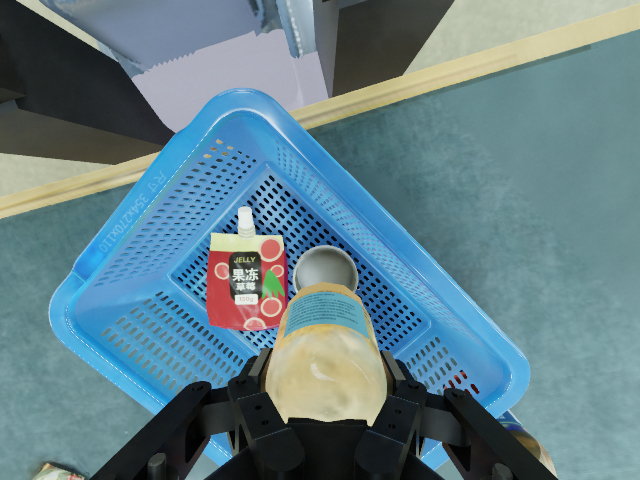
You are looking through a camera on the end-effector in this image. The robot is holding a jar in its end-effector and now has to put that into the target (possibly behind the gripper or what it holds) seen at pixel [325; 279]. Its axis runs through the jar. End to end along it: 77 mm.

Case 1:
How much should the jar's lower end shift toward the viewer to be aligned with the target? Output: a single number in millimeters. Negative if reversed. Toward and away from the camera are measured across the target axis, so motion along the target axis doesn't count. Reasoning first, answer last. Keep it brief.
Leading end at (325, 318), target at (325, 279)
Gap along the axis ≈ 78.8 mm
Pushed straight in, it lands at (325, 282)
Its miss has a component of 3.3 px away from the viewer
Scale that way ≈ 0.9 px/mm
Offset = 3.3 / 0.9 = 3.7 mm
Answer: 3.7

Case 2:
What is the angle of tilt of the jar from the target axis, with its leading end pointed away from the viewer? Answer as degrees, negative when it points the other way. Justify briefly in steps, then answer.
Leading end at (325, 318)
50 mm back along its center line: (325, 367)
If it were straight, that would be at (326, 358)
The difference has a component of 9.9 px away from the viewer
At about 1.5 px/mm, that's 9.9 / 1.5 = 6.6 mm
Its rear end leans asin(6.6 / 50) = 8° that way, so its leading end points toward the viewer
Answer: -8

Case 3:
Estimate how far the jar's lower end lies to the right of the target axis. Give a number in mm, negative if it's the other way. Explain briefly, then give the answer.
Leading end at (325, 318), target at (325, 279)
Gap along the axis ≈ 78.8 mm
Pushed straight in, it lands at (325, 282)
Its miss has a component of 0.1 px to the right
Scale that way ≈ 0.94 px/mm
Offset = 0.1 / 0.94 = 0.1 mm
Answer: 0.1

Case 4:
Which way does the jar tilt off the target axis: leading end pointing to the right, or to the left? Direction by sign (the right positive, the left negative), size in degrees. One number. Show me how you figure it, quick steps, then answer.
Leading end at (325, 318)
50 mm back along its center line: (325, 367)
If it were straight, that would be at (326, 358)
The difference has a component of 0.4 px to the left
At about 1.68 px/mm, that's 0.4 / 1.68 = 0.2 mm
Its rear end leans asin(0.2 / 50) = 0° that way
Answer: 0

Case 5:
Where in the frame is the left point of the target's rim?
(294, 279)

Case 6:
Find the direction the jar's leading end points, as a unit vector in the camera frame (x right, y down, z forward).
[0.02, -0.32, 0.95]

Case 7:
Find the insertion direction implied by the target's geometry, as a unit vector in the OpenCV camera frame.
[0.02, -0.19, 0.98]
